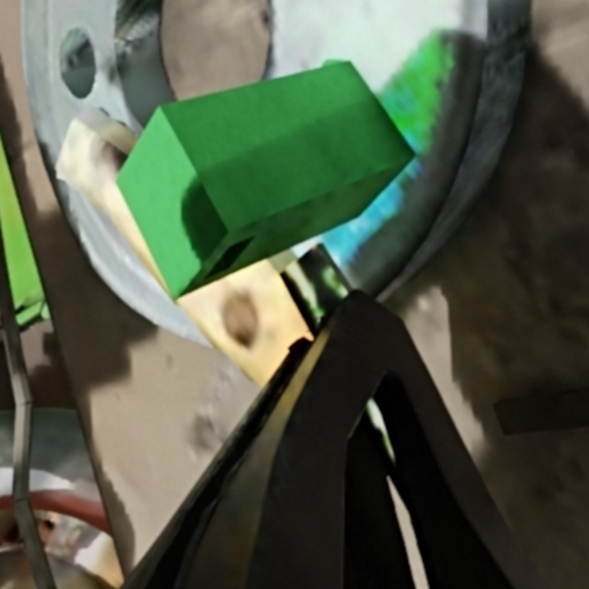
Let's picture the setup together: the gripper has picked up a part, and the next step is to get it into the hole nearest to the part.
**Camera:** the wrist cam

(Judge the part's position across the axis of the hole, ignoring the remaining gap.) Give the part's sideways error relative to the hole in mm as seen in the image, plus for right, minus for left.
+11 mm
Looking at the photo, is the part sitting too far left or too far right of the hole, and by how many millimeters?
Too far right, 11 mm
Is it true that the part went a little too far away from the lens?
Yes
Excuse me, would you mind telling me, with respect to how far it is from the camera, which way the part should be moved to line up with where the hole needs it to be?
Nearer the camera
